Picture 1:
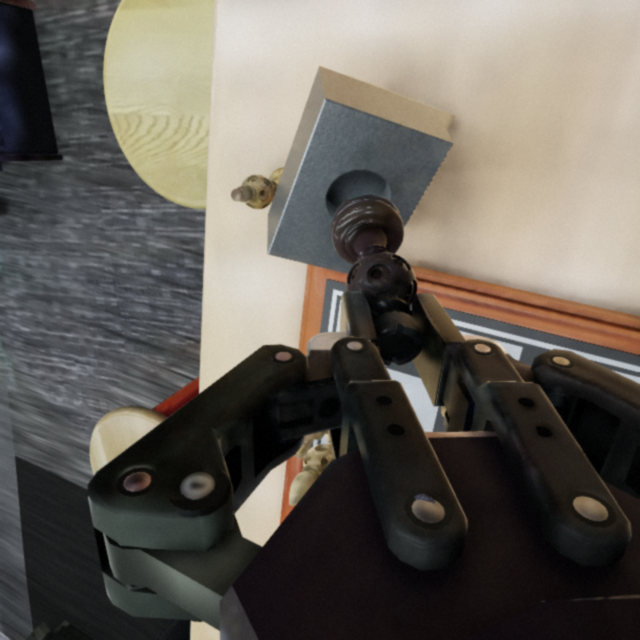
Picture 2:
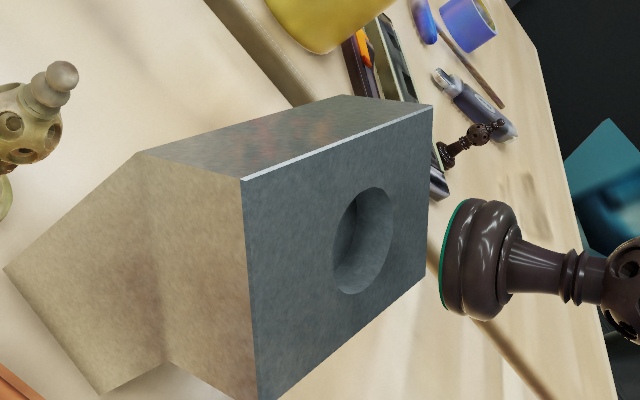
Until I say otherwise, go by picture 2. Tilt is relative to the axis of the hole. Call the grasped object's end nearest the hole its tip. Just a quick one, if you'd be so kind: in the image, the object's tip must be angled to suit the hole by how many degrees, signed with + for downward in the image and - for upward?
-5°
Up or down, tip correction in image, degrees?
Up 5°
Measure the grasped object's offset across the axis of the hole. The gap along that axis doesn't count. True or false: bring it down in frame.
True
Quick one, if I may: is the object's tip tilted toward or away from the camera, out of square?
Toward
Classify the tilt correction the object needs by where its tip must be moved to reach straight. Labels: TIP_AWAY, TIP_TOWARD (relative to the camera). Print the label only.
TIP_AWAY
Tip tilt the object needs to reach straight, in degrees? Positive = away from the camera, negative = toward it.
+3°
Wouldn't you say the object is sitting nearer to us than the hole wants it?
No
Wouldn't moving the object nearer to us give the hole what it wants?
Yes
